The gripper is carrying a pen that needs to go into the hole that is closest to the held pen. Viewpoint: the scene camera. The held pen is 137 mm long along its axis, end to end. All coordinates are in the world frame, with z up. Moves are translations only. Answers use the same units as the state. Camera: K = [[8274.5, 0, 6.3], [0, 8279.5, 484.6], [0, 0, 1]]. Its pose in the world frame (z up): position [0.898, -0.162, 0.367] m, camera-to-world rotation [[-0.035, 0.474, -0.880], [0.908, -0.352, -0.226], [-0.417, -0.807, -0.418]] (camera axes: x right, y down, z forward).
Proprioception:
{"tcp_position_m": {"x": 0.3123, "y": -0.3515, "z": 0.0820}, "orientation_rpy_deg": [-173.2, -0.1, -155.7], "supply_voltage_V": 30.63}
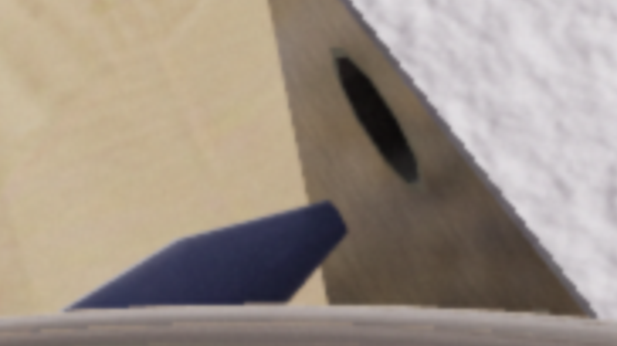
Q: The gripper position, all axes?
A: {"x": 0.3123, "y": -0.3515, "z": 0.0820}
